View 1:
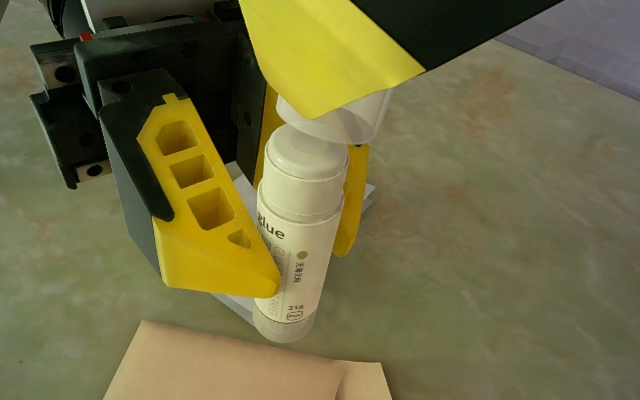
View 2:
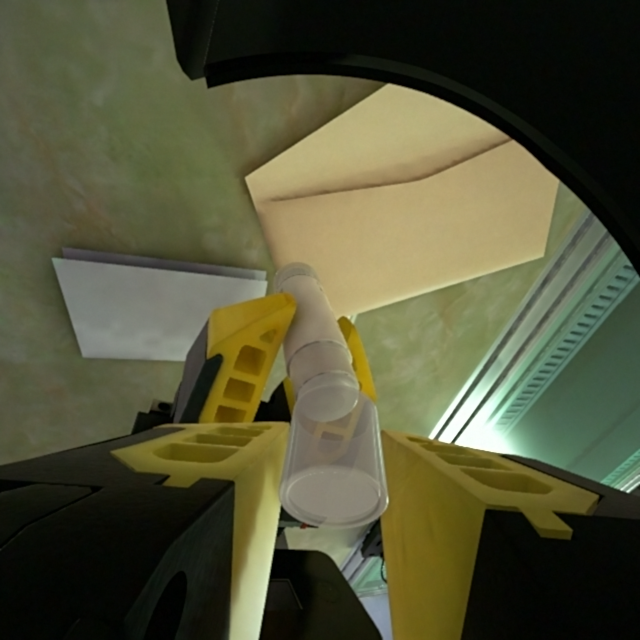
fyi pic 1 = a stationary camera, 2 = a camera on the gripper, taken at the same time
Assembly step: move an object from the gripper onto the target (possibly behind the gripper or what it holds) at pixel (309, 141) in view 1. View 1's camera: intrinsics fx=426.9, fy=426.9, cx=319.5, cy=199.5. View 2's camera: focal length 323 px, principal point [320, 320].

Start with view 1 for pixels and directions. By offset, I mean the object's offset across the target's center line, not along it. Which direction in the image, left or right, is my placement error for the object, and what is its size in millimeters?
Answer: Right, 3.6 mm
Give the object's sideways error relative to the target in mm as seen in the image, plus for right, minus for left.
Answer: +3.6 mm
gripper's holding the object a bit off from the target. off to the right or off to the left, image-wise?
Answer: to the right
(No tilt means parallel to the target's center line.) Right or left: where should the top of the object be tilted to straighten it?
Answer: left
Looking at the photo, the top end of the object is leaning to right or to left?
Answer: right
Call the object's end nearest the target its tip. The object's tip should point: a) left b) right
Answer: b
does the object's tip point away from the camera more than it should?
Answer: no
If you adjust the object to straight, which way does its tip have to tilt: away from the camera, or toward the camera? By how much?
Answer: Away from the camera, 14 degrees
